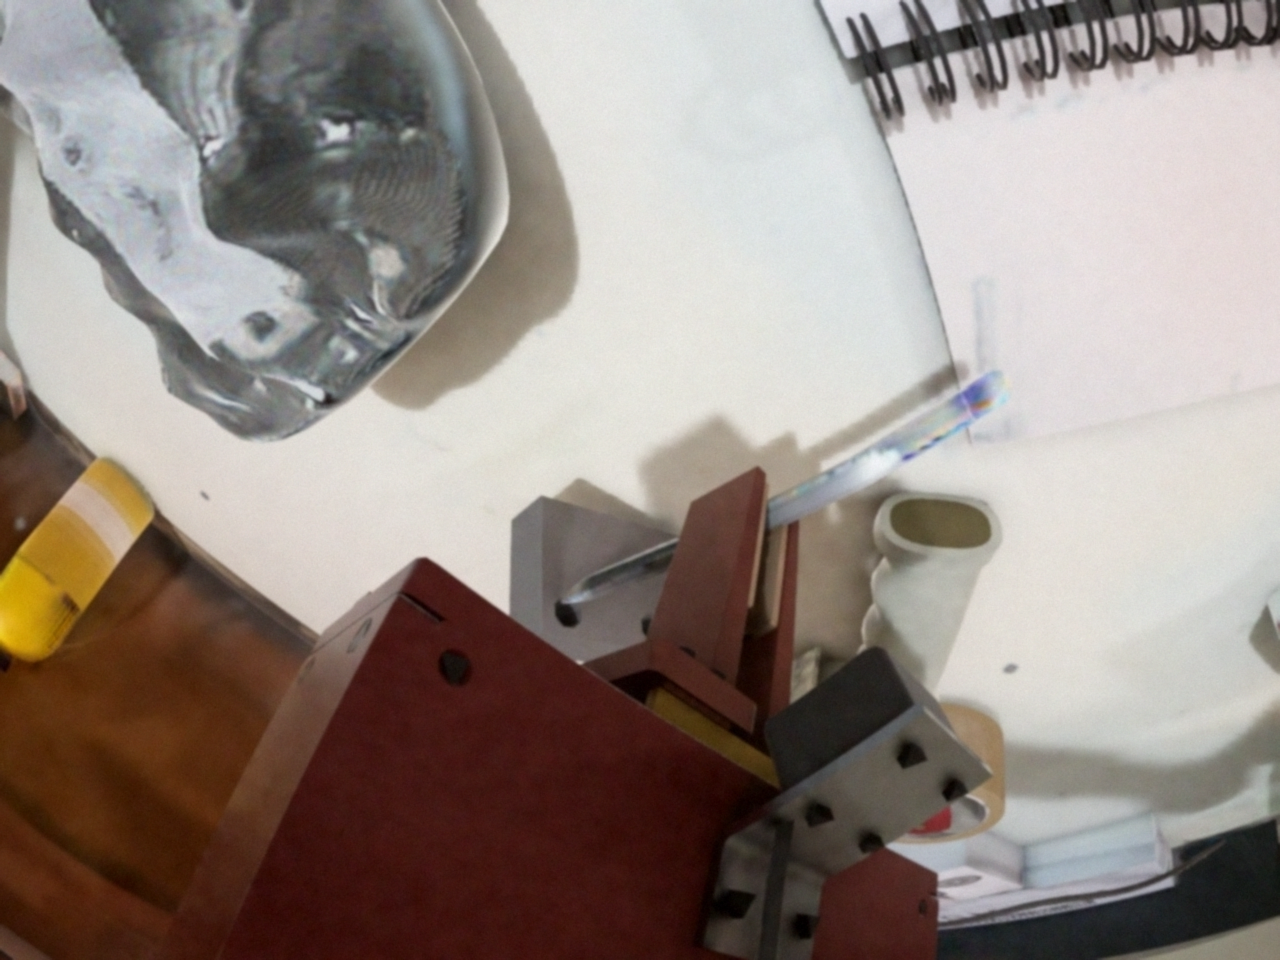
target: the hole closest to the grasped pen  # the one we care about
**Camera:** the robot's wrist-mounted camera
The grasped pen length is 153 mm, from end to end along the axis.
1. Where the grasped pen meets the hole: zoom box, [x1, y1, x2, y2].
[510, 540, 620, 650]
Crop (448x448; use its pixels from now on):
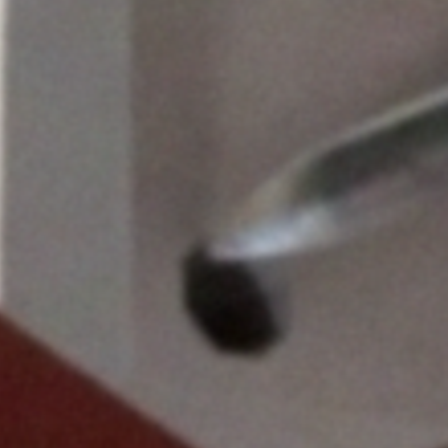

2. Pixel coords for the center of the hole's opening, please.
(237, 294)

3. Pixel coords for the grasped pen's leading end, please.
(210, 249)

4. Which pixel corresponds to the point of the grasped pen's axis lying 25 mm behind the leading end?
(407, 159)

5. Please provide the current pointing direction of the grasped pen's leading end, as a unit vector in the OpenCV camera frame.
[-0.68, 0.40, 0.61]

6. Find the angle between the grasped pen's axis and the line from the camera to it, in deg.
41.1 degrees

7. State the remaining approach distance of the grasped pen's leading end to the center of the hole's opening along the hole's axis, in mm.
3.6 mm

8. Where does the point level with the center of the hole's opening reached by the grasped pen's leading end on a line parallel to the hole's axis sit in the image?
(188, 262)

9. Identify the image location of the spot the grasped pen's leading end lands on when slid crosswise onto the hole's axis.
(260, 281)

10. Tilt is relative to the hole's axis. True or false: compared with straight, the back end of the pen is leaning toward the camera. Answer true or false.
false

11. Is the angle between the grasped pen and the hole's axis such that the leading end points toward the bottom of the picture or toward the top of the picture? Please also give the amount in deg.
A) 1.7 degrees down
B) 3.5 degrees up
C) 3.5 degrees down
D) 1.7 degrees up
B

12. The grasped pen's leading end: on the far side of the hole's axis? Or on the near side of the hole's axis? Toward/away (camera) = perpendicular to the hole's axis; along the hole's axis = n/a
Near side

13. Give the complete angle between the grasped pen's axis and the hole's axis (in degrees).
4.9 degrees
